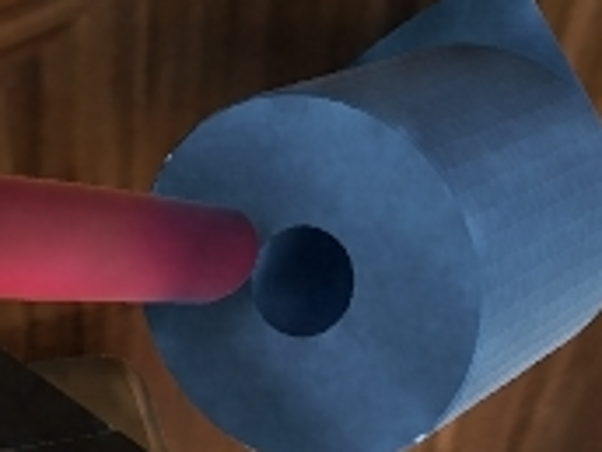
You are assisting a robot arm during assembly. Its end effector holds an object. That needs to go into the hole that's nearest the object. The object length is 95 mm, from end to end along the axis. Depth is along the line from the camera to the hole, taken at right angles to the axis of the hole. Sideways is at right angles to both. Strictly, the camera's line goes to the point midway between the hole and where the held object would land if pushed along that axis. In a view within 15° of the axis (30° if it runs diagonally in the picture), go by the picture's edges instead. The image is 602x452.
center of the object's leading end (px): [229, 251]
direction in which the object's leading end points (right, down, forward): [0.60, 0.15, 0.79]
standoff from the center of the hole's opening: 1.7 mm
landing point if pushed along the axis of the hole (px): [237, 248]
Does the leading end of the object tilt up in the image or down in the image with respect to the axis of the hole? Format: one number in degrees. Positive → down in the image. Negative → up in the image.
14
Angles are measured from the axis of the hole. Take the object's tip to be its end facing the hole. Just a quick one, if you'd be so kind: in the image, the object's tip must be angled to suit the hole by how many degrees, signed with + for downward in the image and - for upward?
-14°
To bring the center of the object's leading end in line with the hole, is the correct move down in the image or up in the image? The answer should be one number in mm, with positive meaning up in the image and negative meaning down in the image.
-5.1
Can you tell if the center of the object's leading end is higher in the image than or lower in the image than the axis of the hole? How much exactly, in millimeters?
higher, 5.1 mm
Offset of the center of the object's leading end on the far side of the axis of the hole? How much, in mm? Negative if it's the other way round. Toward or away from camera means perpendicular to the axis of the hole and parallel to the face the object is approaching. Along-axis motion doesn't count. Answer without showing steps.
4.8
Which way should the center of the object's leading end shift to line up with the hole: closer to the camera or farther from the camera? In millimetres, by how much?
closer, 4.8 mm
